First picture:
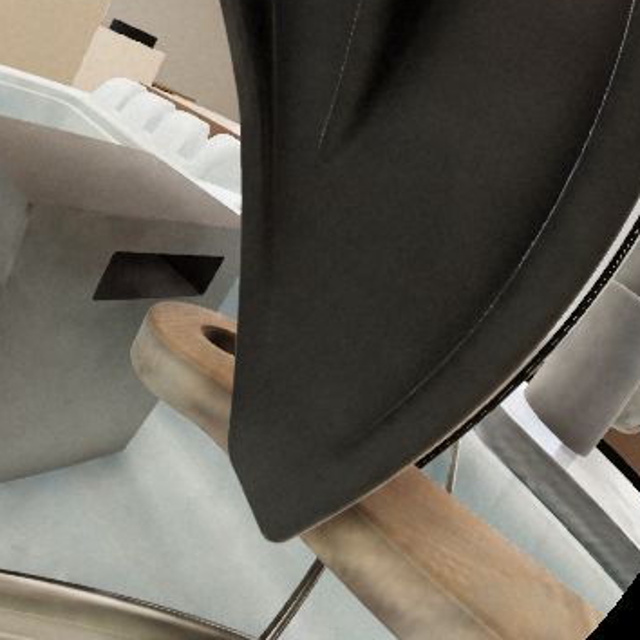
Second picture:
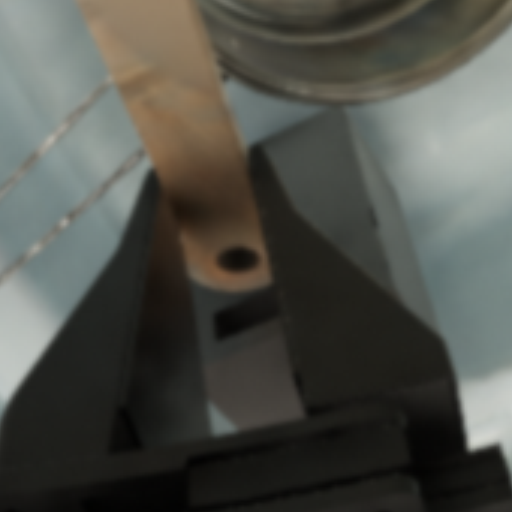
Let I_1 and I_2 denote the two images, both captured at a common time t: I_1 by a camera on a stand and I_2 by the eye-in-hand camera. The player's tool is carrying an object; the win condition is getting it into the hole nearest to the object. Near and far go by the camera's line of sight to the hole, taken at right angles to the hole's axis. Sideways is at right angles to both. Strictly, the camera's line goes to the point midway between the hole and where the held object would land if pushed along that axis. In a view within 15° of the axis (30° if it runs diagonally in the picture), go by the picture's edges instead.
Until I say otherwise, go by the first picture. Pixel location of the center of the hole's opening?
(165, 276)
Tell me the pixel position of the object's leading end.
(176, 320)
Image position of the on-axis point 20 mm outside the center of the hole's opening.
(245, 355)
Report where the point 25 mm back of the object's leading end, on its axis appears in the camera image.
(269, 411)
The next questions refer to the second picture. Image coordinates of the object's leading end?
(250, 277)
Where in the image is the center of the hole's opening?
(267, 305)
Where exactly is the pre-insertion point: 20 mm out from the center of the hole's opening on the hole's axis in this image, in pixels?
(225, 254)
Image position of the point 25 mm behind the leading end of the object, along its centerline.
(225, 216)
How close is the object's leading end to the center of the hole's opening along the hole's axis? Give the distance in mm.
5.8 mm
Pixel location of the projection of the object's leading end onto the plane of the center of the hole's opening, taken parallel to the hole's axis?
(262, 291)
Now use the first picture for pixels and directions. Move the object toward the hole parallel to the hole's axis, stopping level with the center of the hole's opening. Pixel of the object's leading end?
(156, 299)
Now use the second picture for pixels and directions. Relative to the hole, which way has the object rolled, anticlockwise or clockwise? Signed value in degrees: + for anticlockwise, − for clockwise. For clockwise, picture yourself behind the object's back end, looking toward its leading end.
-4
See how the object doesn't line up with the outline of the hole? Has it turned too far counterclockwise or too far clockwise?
clockwise
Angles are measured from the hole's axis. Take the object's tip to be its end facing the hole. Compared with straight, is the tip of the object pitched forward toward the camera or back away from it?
The tip is pitched back away from the camera.
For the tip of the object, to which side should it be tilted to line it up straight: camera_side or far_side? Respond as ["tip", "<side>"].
["tip", "camera_side"]
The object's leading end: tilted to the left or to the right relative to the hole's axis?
Left
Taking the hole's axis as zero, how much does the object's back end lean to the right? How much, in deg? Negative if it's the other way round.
9
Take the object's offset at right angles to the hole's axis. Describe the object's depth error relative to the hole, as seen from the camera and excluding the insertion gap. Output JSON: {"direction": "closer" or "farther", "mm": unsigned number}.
{"direction": "farther", "mm": 4.8}
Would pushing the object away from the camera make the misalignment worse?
Yes
